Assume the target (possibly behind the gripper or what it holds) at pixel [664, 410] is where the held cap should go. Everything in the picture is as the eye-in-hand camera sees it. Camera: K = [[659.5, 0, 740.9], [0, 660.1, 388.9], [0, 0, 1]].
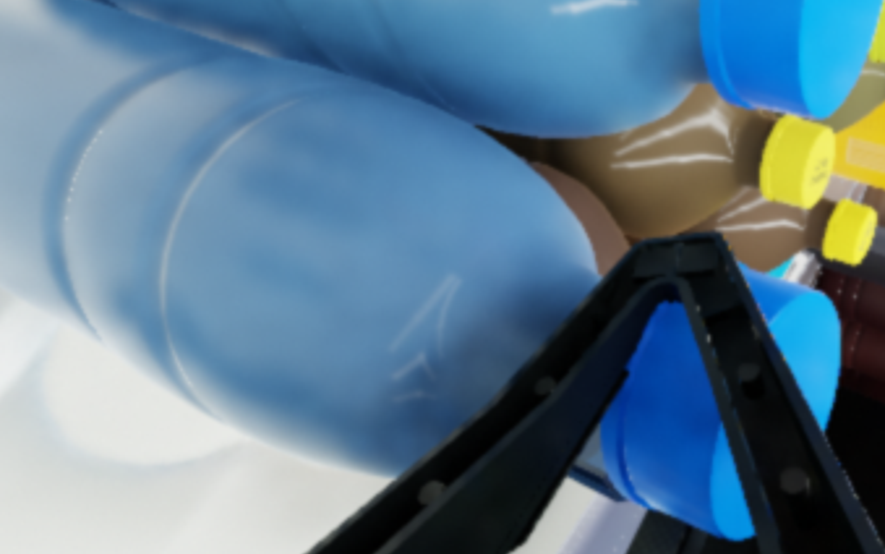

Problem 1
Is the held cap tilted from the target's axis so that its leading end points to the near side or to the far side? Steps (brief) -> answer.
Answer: Leading end at (689, 383)
10 mm back along its center line: (738, 401)
If it were straight, that would be at (740, 404)
The difference has a component of 2.5 px to the near side
At about 1.97 px/mm, that's 2.5 / 1.97 = 1.3 mm
Its rear end leans asin(1.3 / 10) = 7° that way, so its leading end points to the far side
=> Far side
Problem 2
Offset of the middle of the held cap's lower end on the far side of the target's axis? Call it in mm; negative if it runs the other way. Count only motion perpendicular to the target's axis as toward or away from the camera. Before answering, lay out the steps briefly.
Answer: Leading end at (689, 383), target at (664, 410)
Gap along the axis ≈ 5.6 mm
Pushed straight on, it lands at (661, 371)
Its miss has a component of 18.5 px to the near side
Scale that way ≈ 2.41 px/mm
Offset = 18.5 / 2.41 = 7.7 mm
=> -7.7
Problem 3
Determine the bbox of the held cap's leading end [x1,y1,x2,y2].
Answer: [600, 255, 755, 503]
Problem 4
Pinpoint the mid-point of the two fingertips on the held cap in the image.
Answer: (721, 342)
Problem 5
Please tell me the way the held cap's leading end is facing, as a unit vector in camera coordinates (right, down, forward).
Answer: [-0.84, -0.30, 0.44]
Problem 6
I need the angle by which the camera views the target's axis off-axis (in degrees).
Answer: 66°
